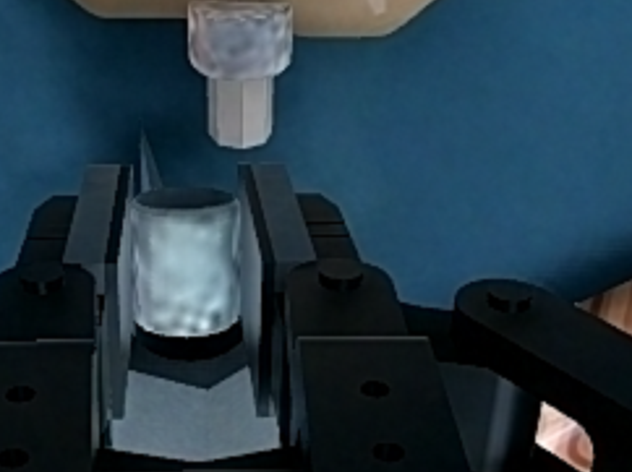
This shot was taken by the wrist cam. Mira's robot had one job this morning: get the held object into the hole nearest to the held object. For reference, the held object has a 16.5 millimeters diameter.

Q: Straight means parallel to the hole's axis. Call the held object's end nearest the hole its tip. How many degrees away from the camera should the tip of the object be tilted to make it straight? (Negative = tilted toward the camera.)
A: 20.6°
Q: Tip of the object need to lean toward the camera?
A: No
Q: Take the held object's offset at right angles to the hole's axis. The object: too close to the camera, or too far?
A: Too close
